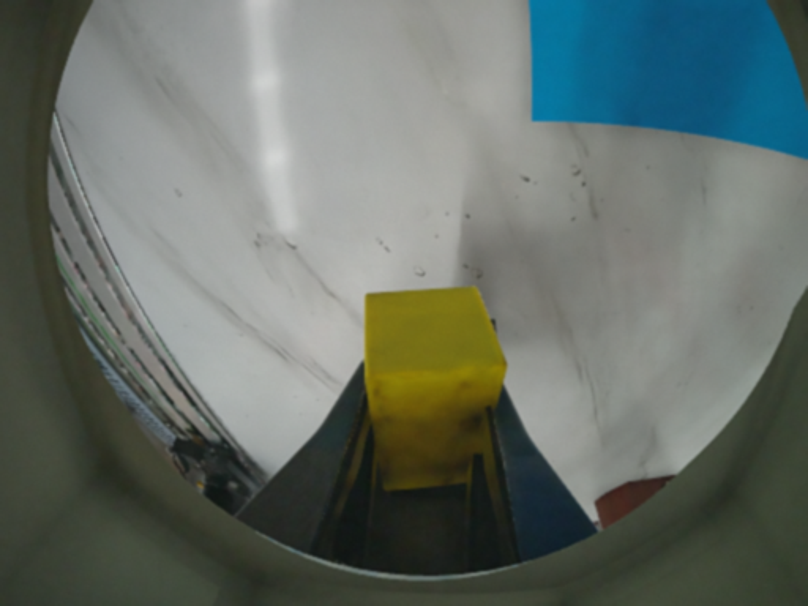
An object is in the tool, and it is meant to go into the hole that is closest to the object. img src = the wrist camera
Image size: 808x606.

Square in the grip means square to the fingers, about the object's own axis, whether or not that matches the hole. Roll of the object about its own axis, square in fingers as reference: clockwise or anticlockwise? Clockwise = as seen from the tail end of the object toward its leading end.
anticlockwise

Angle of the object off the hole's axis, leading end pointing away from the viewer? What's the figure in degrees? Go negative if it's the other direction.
-7

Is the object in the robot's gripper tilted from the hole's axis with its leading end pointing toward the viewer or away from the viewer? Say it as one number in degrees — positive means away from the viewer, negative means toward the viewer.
-7

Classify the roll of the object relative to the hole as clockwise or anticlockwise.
anticlockwise

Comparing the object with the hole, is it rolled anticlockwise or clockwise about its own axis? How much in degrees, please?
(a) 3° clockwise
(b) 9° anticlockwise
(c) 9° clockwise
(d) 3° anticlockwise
b

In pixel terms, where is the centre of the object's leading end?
[424, 450]

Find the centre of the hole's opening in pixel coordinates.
[436, 457]

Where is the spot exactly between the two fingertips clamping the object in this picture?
[426, 374]

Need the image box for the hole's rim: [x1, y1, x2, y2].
[386, 416, 482, 499]

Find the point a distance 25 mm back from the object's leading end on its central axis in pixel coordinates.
[426, 408]

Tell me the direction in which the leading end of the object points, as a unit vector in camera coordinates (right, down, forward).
[0.02, 0.79, 0.61]

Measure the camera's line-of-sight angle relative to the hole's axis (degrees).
21°

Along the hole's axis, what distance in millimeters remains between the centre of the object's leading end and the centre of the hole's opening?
6.9 mm

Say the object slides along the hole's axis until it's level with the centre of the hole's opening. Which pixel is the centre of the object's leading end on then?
[423, 457]
